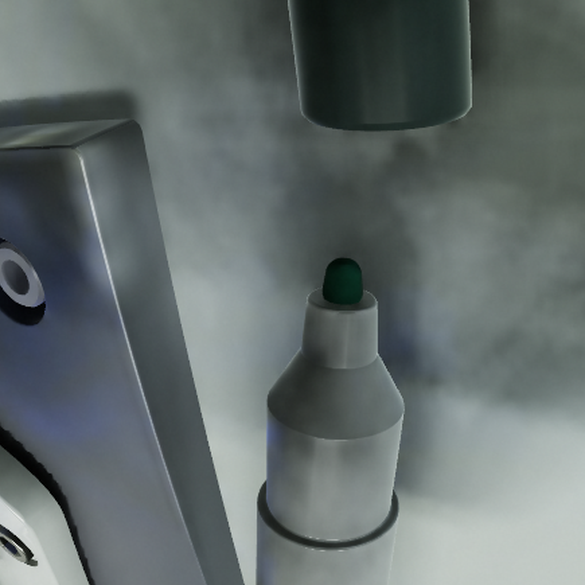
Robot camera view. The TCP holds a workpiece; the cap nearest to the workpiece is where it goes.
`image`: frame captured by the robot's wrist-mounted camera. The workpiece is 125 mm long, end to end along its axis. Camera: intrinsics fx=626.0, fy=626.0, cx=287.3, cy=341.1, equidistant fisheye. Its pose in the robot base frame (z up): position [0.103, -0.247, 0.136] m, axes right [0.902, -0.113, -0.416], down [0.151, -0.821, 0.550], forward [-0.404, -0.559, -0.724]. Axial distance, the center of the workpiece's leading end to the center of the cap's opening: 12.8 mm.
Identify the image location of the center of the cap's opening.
(386, 108)

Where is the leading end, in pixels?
(344, 259)

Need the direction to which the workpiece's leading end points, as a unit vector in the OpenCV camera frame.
[0.02, -0.90, -0.44]

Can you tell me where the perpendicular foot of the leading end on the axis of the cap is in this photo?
(392, 224)

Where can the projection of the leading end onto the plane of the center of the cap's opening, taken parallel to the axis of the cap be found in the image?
(333, 132)

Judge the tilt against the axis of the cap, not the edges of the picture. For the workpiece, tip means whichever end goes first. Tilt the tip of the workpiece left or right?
Left

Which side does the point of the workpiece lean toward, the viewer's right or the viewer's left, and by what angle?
The viewer's right, 7°

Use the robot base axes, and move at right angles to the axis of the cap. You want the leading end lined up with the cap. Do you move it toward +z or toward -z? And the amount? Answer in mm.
9.0 mm -z

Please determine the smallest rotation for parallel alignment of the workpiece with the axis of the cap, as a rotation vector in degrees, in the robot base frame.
[11, 0, 4]

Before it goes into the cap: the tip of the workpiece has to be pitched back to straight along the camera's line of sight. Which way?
Toward the lens

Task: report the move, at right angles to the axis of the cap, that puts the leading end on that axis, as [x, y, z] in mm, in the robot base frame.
[2.3, 0.1, -9.0]

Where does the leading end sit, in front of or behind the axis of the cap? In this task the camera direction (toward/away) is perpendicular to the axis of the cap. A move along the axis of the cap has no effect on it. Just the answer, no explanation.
In front

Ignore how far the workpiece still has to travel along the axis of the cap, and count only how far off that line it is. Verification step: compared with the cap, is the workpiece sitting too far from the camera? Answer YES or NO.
NO
